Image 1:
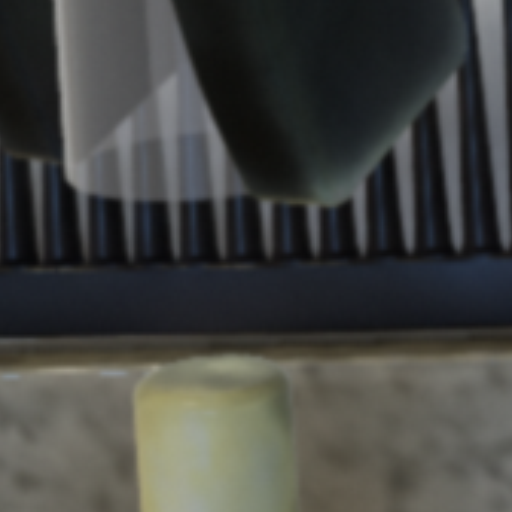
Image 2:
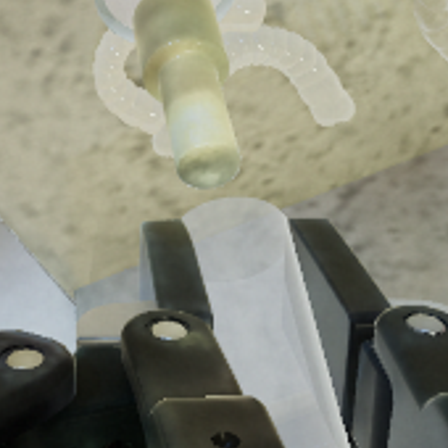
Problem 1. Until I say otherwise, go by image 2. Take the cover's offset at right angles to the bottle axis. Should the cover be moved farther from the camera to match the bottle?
No
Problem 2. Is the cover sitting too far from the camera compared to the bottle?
Yes
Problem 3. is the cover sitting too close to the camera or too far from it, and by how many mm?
too far from the camera, 2.4 mm
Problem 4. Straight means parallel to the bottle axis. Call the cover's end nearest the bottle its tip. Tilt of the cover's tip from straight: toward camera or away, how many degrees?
Away, 3°
